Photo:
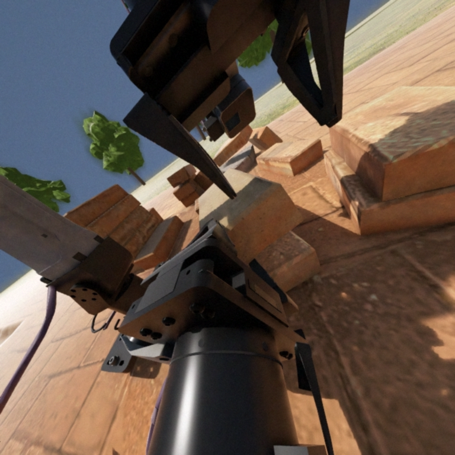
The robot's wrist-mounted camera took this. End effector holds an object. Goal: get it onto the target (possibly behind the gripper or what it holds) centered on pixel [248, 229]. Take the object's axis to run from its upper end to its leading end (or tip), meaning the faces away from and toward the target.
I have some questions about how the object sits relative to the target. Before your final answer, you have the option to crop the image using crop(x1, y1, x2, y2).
crop(180, 160, 360, 340)
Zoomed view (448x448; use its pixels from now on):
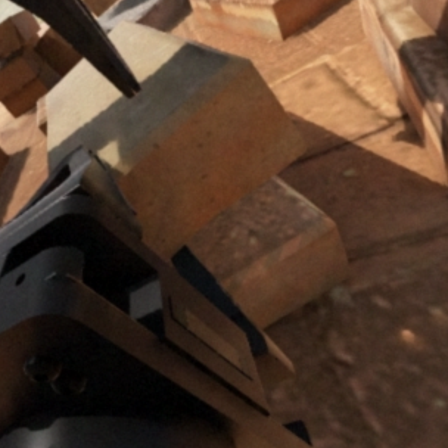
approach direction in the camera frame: [0.51, 0.68, 0.53]
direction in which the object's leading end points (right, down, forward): [0.65, 0.61, 0.45]
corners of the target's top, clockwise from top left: (93, 150), (174, 95), (328, 219), (164, 321)
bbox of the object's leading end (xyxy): [82, 61, 312, 296]
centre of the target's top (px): (170, 173)
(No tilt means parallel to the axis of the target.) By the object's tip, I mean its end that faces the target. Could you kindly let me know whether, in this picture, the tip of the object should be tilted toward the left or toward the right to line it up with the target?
The tip should be tilted toward the left.
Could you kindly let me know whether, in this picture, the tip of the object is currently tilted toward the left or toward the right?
The tip is tilted toward the right.
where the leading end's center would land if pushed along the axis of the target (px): (171, 172)
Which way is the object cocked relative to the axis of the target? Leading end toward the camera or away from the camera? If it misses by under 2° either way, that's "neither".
toward
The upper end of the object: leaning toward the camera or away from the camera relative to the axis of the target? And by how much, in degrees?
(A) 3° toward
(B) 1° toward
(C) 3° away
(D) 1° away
C
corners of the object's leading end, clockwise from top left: (82, 134), (160, 61), (312, 148), (126, 296)
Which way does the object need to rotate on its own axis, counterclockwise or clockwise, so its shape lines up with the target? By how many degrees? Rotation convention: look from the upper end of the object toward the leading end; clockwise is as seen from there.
counterclockwise, 1°
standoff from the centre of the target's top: 3.34 cm
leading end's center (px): (149, 138)
